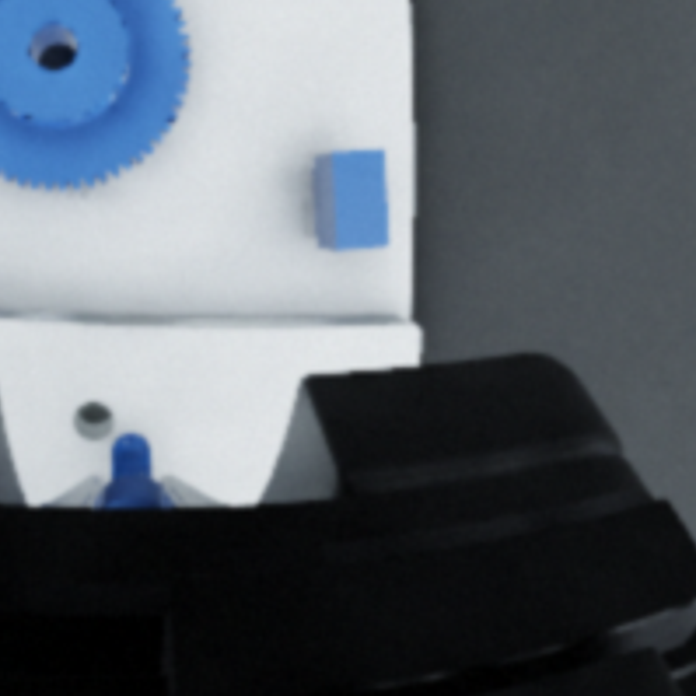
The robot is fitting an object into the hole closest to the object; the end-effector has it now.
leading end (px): (130, 447)
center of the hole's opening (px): (93, 421)
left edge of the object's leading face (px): (111, 446)
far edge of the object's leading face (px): (130, 462)
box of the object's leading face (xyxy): [112, 431, 149, 462]
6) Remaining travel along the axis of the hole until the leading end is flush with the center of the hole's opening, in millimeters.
Unclear at this size: roughly 0 to 10 mm. A closer look would settle it.
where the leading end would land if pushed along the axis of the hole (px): (130, 444)
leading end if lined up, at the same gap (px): (93, 423)
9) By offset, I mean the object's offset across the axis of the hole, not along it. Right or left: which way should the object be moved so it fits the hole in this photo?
left
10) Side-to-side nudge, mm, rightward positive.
-8.2 mm
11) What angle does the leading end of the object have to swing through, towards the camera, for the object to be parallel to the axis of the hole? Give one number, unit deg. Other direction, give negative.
-15
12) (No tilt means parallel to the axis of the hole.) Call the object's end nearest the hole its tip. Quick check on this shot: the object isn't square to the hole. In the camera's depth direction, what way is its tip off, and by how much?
Toward the camera, 15°
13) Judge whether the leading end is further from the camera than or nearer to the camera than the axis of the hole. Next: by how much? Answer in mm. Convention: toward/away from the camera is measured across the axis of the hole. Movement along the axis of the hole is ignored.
further, 5.5 mm
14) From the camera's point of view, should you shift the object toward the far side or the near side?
The near side
